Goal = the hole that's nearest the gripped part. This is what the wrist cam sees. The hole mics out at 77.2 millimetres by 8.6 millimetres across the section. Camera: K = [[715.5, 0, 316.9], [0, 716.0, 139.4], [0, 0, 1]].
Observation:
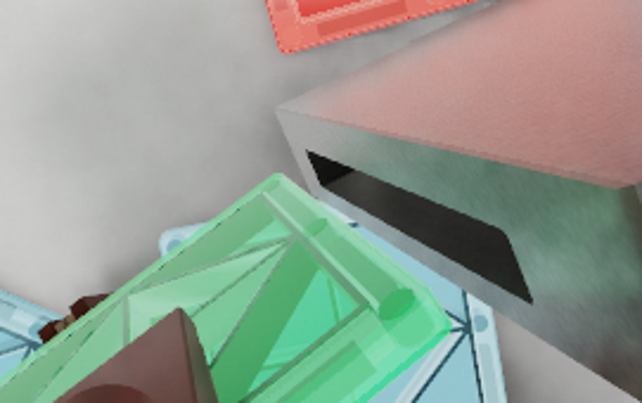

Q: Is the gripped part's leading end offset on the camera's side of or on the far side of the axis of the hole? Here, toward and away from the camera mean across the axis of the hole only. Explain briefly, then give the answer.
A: Leading end at [340, 224], hole at [380, 200]
Gap along the axis ≈ 5.8 mm
Pushed straight in, it lands at [373, 207]
Its miss has a component of 9.2 px away from the camera
Scale that way ≈ 1.55 px/mm
Offset = 9.2 / 1.55 = 5.9 mm
Final answer: Far side

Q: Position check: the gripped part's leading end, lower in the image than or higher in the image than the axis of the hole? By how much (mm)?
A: 0.4 mm lower

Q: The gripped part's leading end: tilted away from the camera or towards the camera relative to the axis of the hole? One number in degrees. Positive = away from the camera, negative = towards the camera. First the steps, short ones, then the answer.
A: If it were straight, the gripped part would be seen about 80° from end-on
It's seen about 84° from end-on
Its back end leans 84 - 80 = 4° away from the camera, so its leading end points towards the camera
Final answer: -4

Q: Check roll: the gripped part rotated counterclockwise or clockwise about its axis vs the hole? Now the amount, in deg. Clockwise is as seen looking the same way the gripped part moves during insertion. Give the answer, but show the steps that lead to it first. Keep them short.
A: Across its leading end, its midline runs from [330, 209] to [351, 239]
Matched to the hole, that would run from [329, 209] to [351, 239]
So it's rolled about 2° clockwise
Final answer: 2° clockwise

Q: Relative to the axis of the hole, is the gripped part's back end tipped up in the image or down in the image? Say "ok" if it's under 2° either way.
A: Down

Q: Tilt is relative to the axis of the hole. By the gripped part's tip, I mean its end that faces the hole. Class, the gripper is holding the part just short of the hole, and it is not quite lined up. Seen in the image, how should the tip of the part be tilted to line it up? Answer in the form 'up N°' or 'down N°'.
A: down 10°

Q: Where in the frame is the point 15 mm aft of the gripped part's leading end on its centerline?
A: [261, 284]

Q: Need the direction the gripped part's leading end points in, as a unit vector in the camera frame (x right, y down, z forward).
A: [0.79, -0.59, 0.14]
